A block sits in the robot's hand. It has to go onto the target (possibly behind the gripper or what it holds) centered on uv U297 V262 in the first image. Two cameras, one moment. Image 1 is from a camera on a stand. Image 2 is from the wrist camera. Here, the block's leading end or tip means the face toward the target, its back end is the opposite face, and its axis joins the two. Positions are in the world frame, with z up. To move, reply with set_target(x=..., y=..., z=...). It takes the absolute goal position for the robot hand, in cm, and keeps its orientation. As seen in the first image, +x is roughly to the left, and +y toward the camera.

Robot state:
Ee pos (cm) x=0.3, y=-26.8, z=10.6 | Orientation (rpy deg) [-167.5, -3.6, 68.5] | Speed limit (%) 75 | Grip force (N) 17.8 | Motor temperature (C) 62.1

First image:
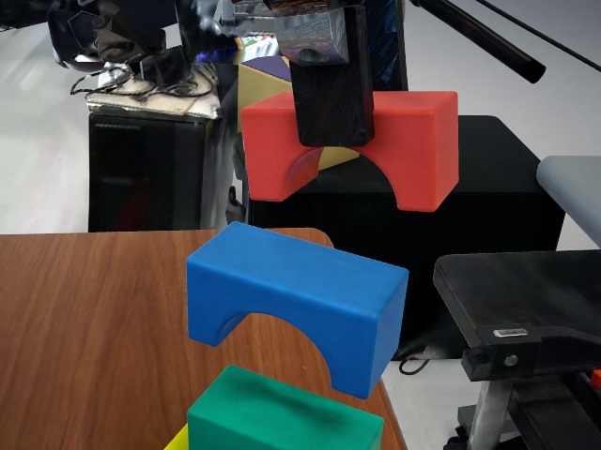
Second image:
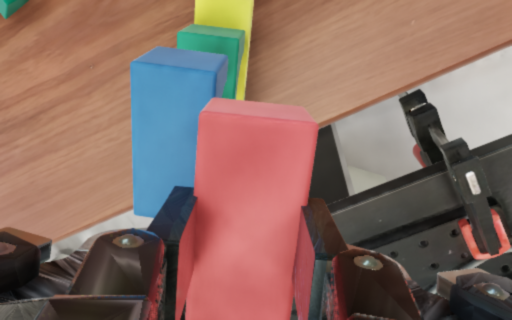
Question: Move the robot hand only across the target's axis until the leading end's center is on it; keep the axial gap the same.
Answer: set_target(x=1.9, y=-24.3, z=10.6)
